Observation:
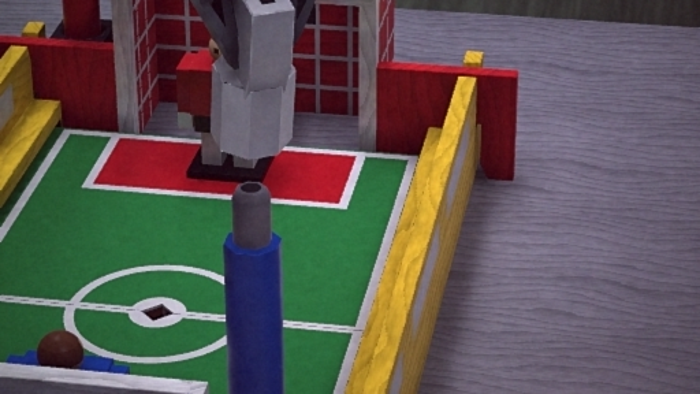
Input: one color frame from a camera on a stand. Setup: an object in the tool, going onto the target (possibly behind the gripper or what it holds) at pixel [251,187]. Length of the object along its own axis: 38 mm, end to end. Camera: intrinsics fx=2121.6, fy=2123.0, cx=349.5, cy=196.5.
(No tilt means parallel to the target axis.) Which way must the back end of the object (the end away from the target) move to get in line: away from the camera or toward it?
Away from the camera
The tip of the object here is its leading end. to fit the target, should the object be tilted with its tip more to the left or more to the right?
right
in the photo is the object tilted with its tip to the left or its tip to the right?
left
